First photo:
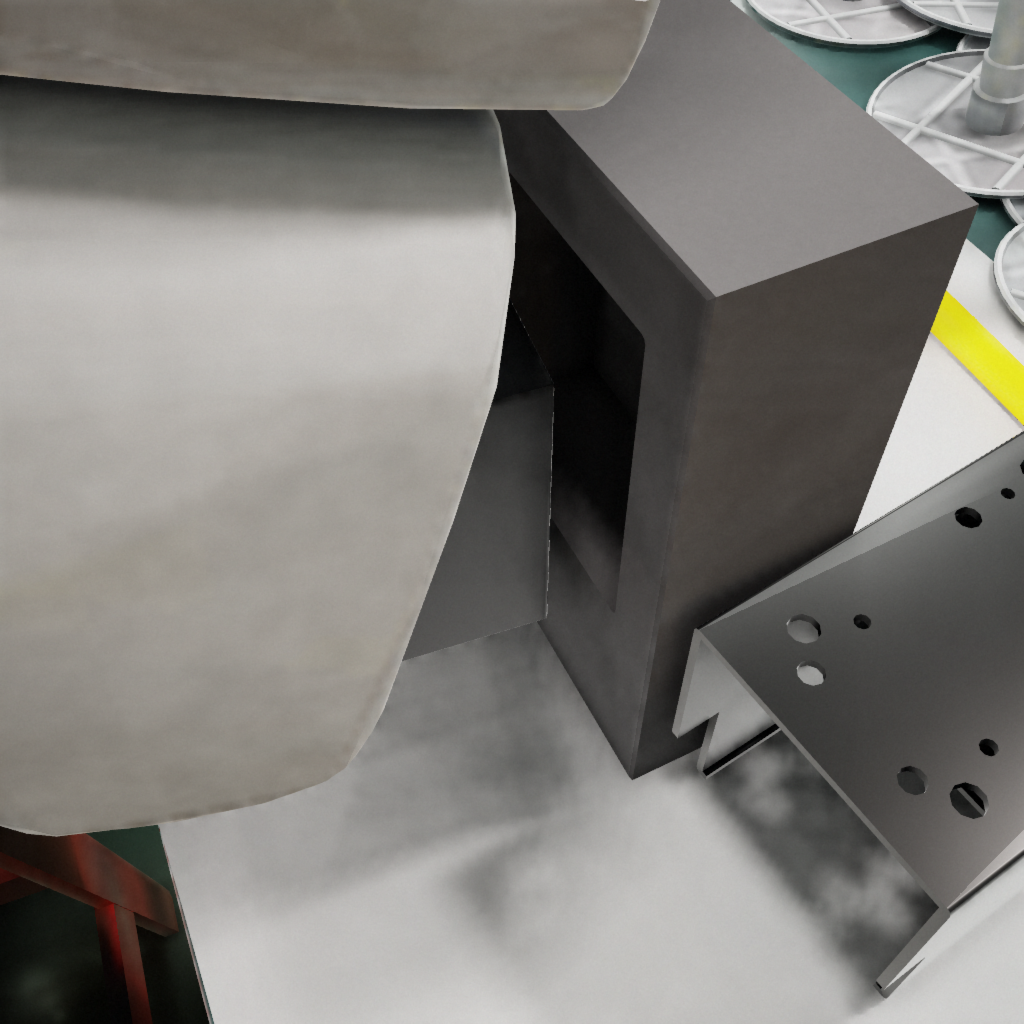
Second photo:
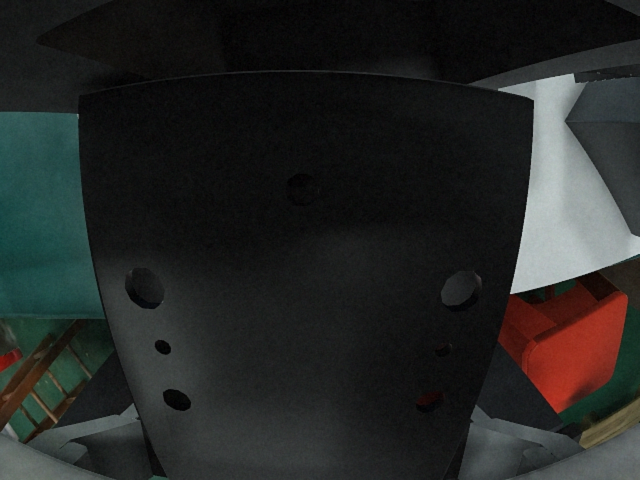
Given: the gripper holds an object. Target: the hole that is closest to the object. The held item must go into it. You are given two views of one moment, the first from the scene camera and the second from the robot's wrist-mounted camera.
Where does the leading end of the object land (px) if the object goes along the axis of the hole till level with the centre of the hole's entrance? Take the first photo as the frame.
(522, 399)
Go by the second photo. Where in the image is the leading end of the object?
(306, 105)
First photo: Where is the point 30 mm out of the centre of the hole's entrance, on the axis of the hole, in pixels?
(403, 431)
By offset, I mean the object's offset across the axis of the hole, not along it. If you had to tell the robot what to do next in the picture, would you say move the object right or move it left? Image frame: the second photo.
I'd say move it right.
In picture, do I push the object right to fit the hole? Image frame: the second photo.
Yes
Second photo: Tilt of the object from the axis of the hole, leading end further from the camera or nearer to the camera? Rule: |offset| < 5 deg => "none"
none
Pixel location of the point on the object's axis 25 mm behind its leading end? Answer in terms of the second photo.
(305, 214)
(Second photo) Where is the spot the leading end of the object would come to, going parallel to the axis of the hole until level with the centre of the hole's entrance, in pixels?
(304, 83)
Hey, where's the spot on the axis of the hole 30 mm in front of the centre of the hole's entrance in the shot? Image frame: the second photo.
(371, 223)
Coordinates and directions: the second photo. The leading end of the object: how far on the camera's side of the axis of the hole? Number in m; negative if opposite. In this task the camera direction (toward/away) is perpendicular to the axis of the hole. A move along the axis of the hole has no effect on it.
-0.014
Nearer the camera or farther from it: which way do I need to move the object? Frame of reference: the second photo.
Nearer the camera.
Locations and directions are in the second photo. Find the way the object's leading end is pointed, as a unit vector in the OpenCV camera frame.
[0.02, -0.96, -0.28]
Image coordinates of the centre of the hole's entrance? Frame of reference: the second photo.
(357, 65)
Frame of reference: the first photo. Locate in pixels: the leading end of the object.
(500, 407)
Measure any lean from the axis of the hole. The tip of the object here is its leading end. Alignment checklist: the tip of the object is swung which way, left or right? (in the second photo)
right
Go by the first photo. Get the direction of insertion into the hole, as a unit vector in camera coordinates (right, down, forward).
[0.90, -0.35, 0.26]
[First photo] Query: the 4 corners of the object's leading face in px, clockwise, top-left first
(447, 173), (557, 383), (549, 620), (463, 422)
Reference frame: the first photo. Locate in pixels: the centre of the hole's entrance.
(544, 380)
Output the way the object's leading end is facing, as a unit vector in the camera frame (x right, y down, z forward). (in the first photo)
[0.94, -0.26, 0.20]
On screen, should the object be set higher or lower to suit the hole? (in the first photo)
higher
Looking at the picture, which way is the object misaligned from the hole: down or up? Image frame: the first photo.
Down
